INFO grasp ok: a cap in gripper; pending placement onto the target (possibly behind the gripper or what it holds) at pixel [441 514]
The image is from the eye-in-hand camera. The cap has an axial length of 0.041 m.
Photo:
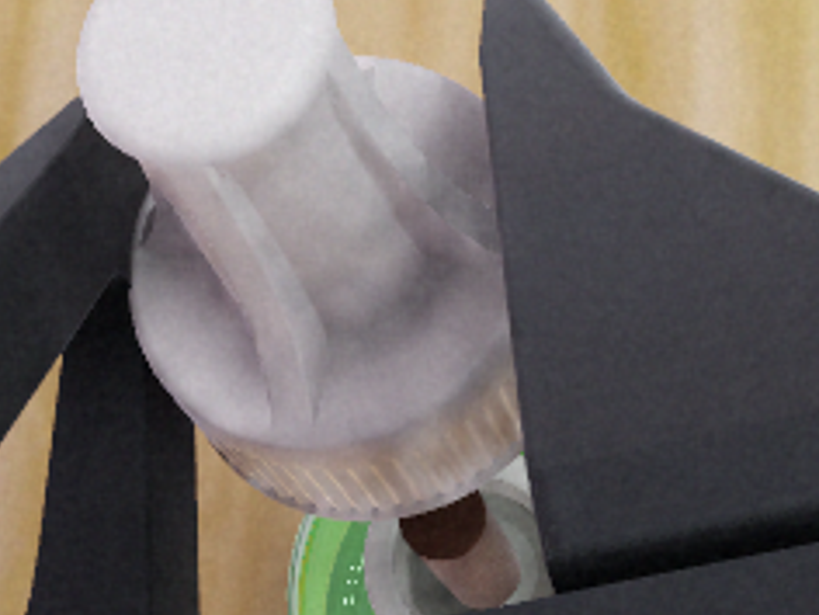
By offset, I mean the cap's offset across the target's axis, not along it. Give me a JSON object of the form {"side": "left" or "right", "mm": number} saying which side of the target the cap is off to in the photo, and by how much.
{"side": "left", "mm": 1.4}

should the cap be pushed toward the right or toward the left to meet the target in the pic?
toward the right

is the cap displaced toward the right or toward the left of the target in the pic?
toward the left

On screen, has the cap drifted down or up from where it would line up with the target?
Up

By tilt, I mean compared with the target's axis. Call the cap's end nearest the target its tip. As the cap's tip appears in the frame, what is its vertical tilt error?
Tip tilted down

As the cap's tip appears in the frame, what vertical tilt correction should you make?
Tip tilted up

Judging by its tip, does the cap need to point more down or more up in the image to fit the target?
up

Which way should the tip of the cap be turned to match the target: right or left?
Left

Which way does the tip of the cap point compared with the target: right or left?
Right
